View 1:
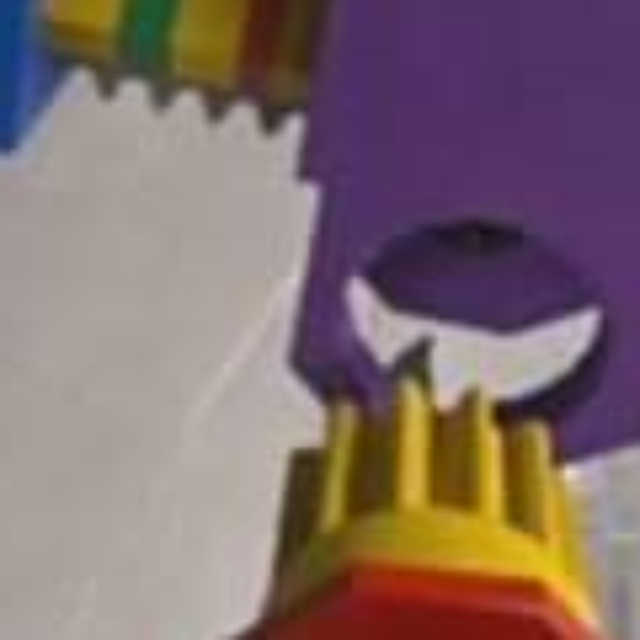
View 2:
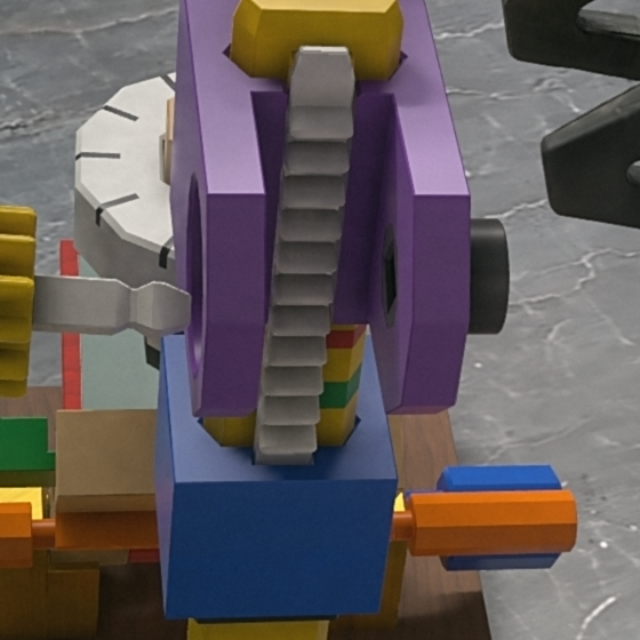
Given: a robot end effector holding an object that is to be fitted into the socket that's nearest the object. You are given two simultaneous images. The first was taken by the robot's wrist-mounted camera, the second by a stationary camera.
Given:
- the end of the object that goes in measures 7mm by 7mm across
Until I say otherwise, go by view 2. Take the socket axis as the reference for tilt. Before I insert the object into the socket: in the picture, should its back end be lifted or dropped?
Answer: Dropped

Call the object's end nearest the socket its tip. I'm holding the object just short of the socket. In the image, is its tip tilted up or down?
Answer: Down

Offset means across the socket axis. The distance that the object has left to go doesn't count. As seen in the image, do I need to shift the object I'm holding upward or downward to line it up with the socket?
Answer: upward

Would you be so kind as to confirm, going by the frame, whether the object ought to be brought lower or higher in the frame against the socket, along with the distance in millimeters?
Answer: Higher, 5.0 mm
